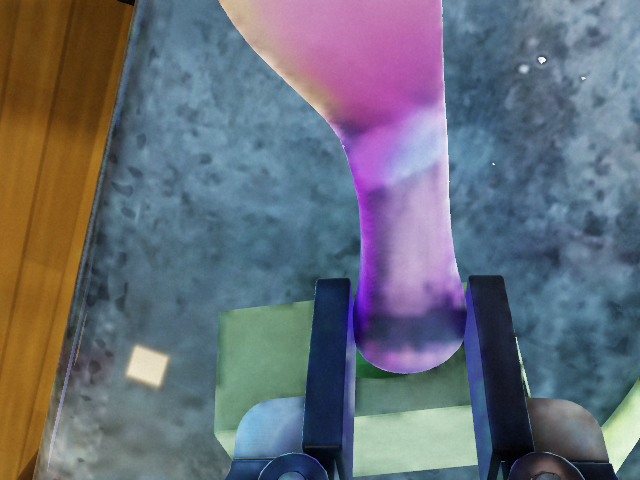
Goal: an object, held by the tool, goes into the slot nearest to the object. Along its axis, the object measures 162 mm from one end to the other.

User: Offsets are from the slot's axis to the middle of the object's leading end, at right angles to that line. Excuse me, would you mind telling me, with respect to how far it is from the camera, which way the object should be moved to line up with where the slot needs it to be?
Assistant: Farther from the camera

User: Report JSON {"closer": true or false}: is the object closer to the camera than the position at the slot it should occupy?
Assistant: {"closer": true}

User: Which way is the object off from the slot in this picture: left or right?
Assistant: right

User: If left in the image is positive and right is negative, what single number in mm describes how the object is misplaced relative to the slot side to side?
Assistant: -5.6 mm

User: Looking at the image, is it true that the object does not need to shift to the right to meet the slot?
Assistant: Yes

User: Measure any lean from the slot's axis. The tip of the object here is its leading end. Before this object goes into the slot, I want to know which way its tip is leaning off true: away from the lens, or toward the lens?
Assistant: Away from the lens

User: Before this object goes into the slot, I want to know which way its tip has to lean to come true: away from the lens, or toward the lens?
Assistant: Toward the lens

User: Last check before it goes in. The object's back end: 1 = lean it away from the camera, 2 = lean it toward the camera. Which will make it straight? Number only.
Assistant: 1
